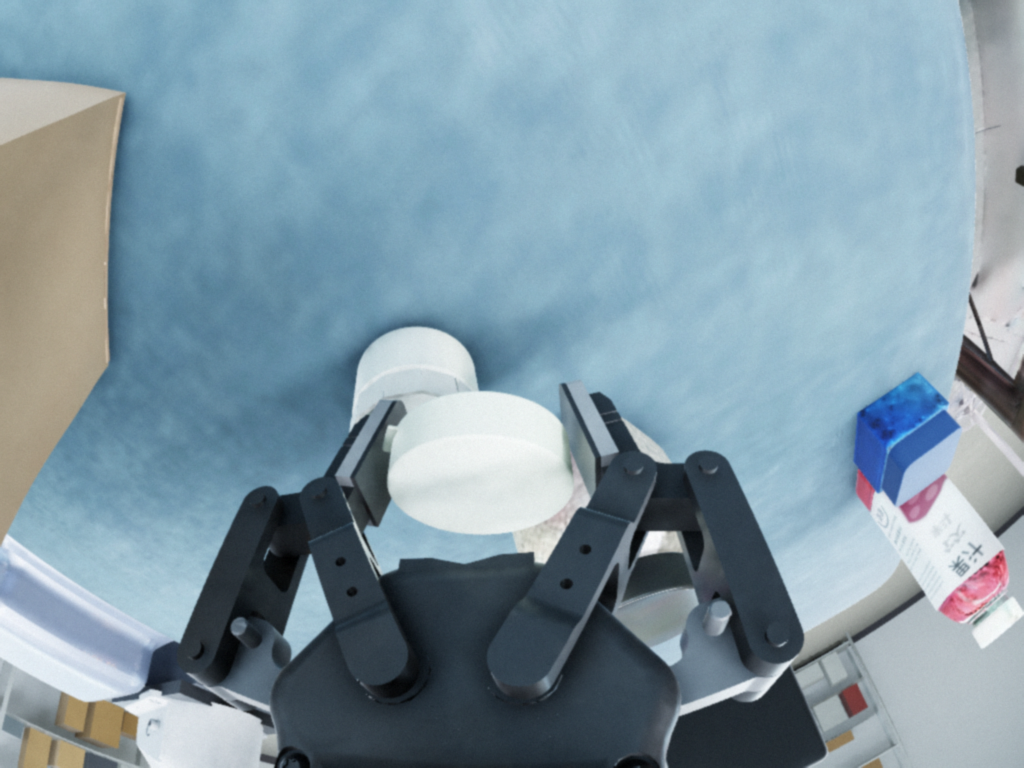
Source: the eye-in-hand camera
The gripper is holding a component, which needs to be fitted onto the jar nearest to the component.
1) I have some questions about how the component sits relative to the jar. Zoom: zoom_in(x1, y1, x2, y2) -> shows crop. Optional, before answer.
zoom_in(260, 140, 720, 600)
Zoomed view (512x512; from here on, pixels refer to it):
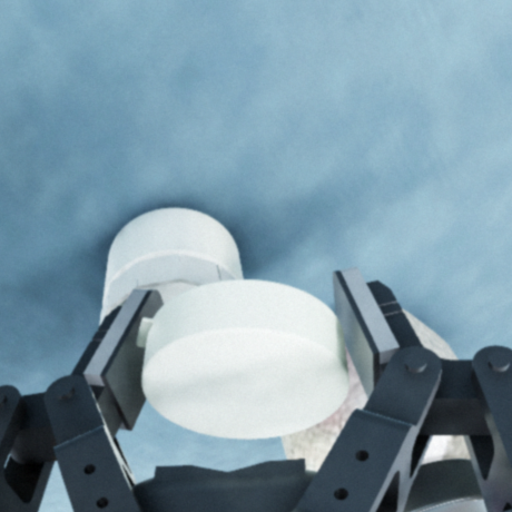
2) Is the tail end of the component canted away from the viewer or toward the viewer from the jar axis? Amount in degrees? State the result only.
Away, 8.9°
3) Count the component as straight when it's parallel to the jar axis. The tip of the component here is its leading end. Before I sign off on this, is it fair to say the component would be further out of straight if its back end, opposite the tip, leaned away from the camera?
Yes
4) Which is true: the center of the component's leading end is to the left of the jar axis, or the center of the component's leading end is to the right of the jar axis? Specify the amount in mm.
Right, 20.7 mm
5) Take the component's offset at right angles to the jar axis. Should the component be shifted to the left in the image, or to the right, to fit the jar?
It should be shifted to the left.
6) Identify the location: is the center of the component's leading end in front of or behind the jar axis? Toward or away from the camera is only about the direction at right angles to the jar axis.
In front
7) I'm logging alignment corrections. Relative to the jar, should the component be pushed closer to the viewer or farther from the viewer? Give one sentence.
It should be pushed farther from the viewer.
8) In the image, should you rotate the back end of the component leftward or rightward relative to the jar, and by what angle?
Rightward, 7.6°
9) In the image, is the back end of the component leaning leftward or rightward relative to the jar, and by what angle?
Leftward, 7.6°
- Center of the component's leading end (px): (245, 344)
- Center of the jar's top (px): (176, 340)
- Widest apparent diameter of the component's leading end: 195 px
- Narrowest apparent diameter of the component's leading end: 116 px
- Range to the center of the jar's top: 18.7 cm
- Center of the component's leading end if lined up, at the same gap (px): (179, 400)
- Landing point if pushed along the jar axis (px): (235, 285)
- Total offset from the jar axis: 29.7 mm
